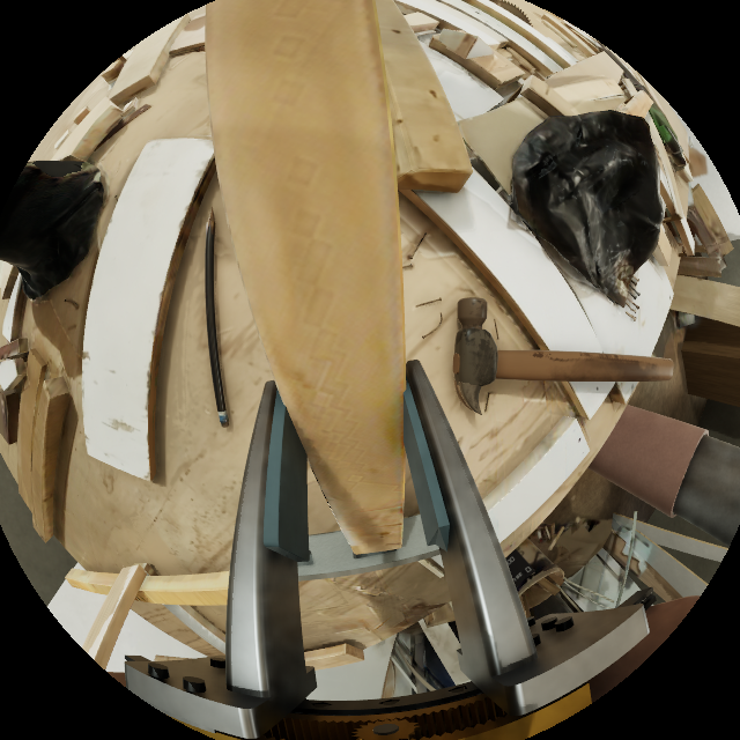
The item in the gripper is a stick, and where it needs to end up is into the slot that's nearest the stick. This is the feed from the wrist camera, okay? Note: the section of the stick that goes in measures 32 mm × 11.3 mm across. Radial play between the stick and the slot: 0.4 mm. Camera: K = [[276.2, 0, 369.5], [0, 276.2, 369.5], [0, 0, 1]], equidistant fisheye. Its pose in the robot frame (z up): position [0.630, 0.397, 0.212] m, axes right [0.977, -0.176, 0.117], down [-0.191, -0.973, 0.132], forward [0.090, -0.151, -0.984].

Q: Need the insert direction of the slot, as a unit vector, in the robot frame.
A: [0.00, -0.82, -0.57]
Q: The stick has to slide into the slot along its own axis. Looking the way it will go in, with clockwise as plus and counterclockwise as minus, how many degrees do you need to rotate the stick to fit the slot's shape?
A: -4.2°
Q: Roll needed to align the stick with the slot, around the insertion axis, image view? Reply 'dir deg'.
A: ccw 4.2
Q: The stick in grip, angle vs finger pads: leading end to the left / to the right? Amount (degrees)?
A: left, 0.2 deg
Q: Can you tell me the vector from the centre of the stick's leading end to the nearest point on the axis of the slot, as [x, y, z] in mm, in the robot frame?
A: [-3.4, 1.0, -1.4]
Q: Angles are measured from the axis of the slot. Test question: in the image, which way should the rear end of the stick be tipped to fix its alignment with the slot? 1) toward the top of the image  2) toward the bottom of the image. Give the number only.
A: 2
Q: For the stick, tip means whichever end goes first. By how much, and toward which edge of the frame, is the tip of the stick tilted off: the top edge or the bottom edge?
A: 5.1° toward the bottom edge
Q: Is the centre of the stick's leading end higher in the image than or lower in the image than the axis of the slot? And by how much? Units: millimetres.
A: lower, 1 mm
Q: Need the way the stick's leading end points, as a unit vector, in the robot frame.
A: [-0.01, -0.87, -0.50]
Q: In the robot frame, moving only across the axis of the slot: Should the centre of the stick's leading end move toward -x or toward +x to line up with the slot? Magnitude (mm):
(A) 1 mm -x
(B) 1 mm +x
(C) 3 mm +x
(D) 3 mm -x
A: D
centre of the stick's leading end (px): (377,544)
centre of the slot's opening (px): (373,547)
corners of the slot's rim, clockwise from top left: (350,544), (393,535), (397,550), (353,559)
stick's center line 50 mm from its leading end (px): (371,520)
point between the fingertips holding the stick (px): (346,399)
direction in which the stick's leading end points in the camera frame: [0.08, 0.78, 0.62]
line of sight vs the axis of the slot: 10.3 deg
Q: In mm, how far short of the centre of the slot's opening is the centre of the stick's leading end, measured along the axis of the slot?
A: Hard to tell from nearly end-on: roughly 11 to 34 mm. A look from the side would help.
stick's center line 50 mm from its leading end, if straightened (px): (372,528)
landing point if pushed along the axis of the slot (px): (378,548)
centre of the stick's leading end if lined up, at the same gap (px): (371,543)
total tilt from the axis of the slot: 5.1 deg
